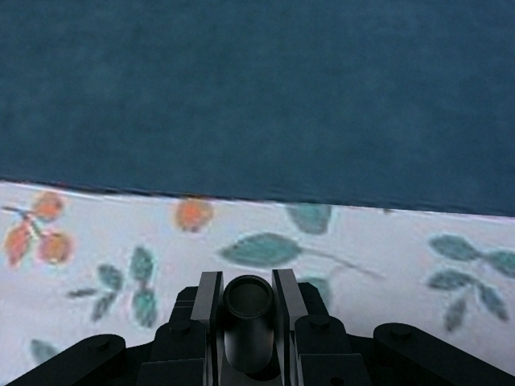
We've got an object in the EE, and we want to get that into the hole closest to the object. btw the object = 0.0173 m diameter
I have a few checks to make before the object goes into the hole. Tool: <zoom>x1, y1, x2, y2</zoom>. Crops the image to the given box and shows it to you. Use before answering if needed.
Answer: <zoom>140, 186, 340, 386</zoom>
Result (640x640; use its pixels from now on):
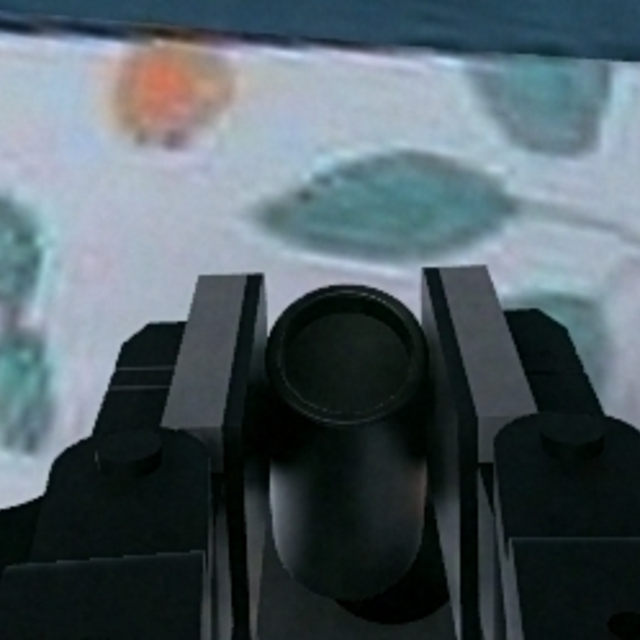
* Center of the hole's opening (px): [390, 554]
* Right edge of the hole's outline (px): [465, 556]
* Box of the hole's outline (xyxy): [316, 489, 465, 624]
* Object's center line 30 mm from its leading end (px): [347, 399]
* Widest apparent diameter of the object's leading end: 149 px
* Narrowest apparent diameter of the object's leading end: 142 px
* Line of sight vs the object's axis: 24 degrees
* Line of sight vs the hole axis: 32 degrees
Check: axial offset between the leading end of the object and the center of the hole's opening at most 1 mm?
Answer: No
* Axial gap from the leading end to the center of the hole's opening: 8.2 mm
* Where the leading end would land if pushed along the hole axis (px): [347, 566]
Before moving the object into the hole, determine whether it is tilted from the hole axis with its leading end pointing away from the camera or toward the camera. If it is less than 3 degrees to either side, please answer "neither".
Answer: Away
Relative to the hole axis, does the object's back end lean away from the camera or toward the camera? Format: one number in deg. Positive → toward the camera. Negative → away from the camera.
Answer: 8
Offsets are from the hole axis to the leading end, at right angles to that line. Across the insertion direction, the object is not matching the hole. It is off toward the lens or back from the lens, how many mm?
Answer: Toward the lens, 1.9 mm.
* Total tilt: 8 degrees
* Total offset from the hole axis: 5.5 mm
